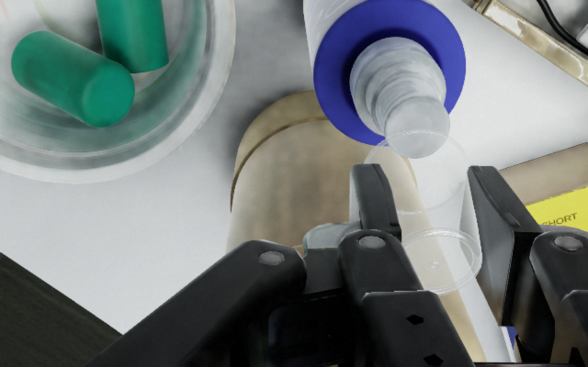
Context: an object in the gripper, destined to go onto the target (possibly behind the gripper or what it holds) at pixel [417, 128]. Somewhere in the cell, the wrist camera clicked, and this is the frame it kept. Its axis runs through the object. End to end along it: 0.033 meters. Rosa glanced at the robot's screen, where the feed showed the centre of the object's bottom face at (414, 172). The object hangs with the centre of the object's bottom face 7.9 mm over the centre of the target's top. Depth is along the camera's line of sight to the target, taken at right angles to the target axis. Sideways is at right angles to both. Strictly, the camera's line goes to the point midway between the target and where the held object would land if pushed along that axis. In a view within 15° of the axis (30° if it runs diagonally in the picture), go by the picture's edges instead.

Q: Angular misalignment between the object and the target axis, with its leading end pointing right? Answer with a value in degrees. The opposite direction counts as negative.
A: 7

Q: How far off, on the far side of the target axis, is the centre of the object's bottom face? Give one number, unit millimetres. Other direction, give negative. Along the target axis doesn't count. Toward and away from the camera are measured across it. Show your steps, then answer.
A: Leading end at (414, 172), target at (417, 128)
Gap along the axis ≈ 7.9 mm
Pushed straight on, it lands at (409, 161)
Its miss has a component of 26.4 px away from the camera
Scale that way ≈ 3.46 px/mm
Offset = 26.4 / 3.46 = 7.6 mm
=> 7.6

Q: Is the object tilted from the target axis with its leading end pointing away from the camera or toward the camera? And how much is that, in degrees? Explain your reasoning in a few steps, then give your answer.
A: Leading end at (414, 172)
30 mm back along its center line: (432, 255)
If it were straight, that would be at (437, 227)
The difference has a component of 26.0 px away from the camera
At about 3.91 px/mm, that's 26.0 / 3.91 = 6.6 mm
Its back end leans asin(6.6 / 30) = 13° that way, so its leading end points toward the camera
=> 13 degrees toward
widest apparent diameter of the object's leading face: 109 px
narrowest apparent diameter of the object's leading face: 83 px
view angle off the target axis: 22 degrees
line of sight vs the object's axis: 39 degrees
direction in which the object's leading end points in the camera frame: [0.00, -0.63, 0.78]
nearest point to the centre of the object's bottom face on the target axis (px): (423, 139)
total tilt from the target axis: 15 degrees
